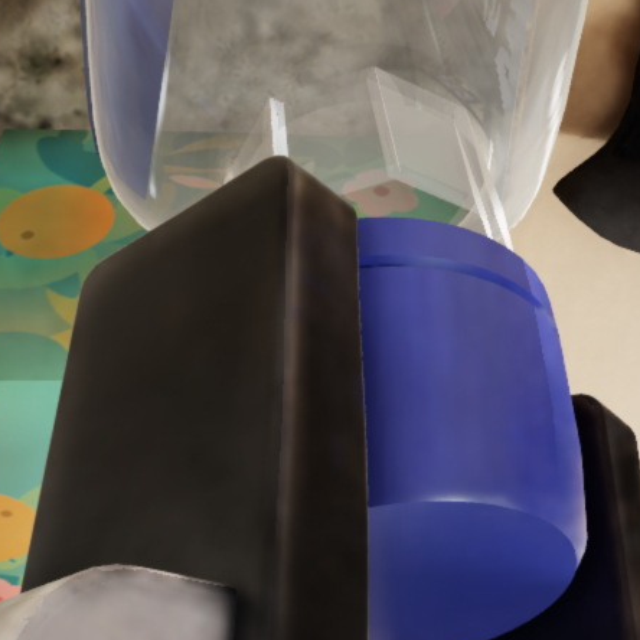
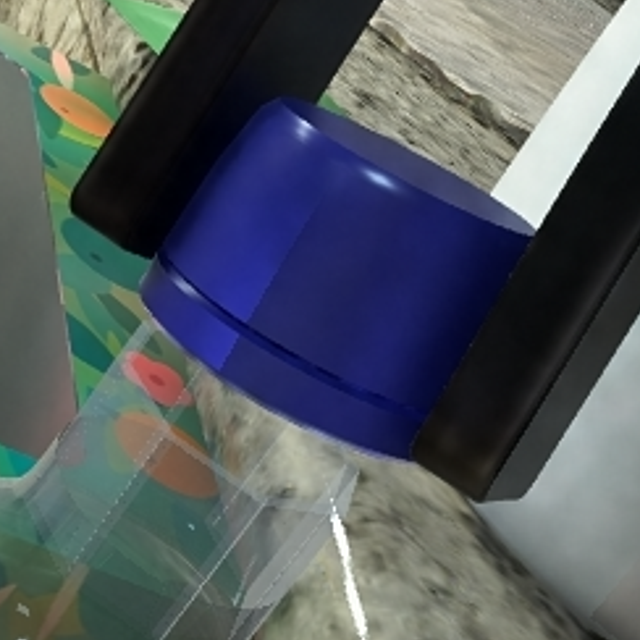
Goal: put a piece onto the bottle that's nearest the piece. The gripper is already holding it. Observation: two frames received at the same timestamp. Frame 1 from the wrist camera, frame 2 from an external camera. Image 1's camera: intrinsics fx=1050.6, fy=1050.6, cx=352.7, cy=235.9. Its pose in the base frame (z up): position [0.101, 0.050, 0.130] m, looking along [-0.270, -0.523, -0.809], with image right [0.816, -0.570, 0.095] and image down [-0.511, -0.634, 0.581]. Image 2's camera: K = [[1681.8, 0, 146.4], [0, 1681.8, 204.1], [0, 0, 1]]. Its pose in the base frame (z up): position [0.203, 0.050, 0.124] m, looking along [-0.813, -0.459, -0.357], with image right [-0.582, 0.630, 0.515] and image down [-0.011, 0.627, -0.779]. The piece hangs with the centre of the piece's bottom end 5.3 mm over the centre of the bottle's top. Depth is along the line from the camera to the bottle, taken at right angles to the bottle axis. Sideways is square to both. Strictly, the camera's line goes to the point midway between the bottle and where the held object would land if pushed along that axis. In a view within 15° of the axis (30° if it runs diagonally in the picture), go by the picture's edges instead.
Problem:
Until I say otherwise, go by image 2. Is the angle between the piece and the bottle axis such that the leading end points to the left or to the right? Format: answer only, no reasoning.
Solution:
Right
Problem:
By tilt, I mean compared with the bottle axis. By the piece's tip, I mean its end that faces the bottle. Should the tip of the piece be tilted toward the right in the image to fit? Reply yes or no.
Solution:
no
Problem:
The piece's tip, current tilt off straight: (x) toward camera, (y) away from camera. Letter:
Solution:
x
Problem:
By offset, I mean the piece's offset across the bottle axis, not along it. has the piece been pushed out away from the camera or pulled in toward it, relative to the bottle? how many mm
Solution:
pushed out away from the camera, 1.8 mm
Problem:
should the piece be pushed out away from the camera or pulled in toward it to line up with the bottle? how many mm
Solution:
pulled in toward the camera, 1.8 mm
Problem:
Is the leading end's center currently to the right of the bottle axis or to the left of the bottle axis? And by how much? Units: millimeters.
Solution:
1.4 mm right
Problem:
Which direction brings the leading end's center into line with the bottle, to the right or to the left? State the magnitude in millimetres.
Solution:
1.4 mm left
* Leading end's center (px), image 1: (357, 342)
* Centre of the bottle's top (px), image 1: (376, 293)
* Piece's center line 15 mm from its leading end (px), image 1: (382, 507)
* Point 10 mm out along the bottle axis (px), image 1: (391, 373)
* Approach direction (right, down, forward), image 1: [-0.10, -0.58, 0.81]
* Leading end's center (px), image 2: (291, 374)
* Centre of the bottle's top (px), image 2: (242, 415)
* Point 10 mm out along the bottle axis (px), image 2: (303, 331)
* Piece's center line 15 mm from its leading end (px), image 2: (371, 228)
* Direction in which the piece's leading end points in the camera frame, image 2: [-0.45, 0.87, 0.20]
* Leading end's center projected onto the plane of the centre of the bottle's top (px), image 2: (259, 417)
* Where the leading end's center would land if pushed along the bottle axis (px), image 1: (351, 301)
